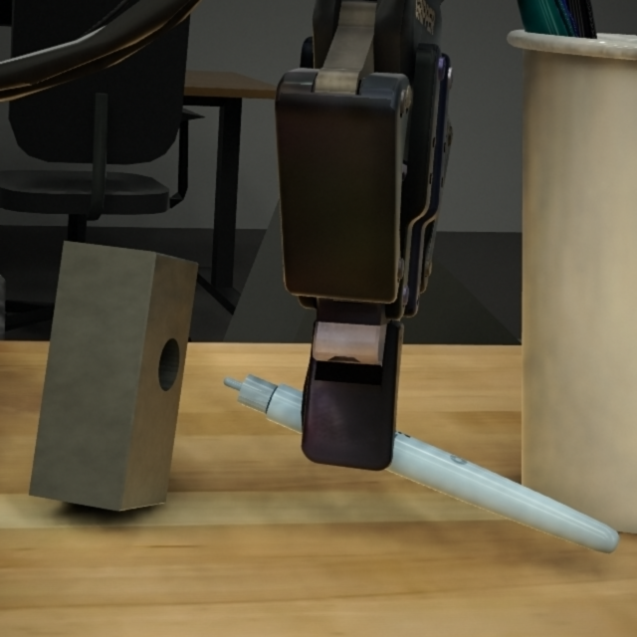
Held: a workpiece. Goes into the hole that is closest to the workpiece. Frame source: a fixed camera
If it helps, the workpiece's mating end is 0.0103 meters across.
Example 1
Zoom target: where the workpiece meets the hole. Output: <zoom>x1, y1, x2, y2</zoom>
<zoom>120, 290, 330, 500</zoom>
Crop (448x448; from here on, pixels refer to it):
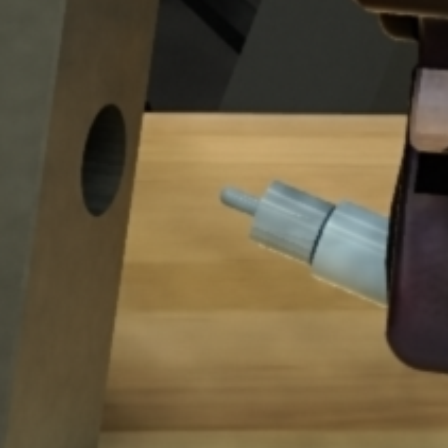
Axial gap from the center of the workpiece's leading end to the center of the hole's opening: 16.1 mm
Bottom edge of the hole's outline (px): [95, 216]
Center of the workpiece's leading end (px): [220, 193]
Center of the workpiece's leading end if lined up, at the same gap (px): [222, 177]
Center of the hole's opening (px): [104, 160]

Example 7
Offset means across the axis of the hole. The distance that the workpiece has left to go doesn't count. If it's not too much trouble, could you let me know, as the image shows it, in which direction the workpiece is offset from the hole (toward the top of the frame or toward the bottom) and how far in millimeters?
Toward the bottom of the frame, 2.0 mm

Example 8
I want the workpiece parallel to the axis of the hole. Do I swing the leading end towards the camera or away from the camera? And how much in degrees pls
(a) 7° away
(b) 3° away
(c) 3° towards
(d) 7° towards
a

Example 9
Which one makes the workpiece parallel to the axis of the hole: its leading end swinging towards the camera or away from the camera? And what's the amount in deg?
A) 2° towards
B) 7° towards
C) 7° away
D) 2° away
C
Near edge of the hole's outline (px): [82, 156]
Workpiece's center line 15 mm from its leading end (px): [329, 238]
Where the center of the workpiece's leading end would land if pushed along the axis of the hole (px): [102, 175]

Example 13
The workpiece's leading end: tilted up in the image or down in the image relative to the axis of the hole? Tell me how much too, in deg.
Up, 14°

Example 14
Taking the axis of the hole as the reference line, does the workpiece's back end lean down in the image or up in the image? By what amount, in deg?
Down, 14°
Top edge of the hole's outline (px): [112, 103]
